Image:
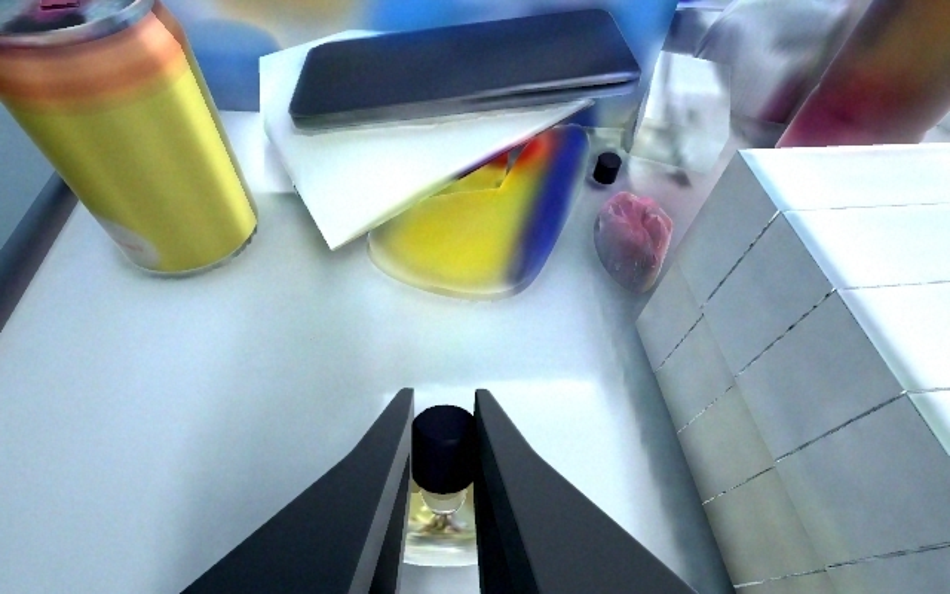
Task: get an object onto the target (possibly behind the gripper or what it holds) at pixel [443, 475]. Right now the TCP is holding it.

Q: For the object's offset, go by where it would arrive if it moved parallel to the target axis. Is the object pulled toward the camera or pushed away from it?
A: pulled
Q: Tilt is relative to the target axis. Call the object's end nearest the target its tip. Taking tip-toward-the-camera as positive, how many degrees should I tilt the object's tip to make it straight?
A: -32.9 degrees
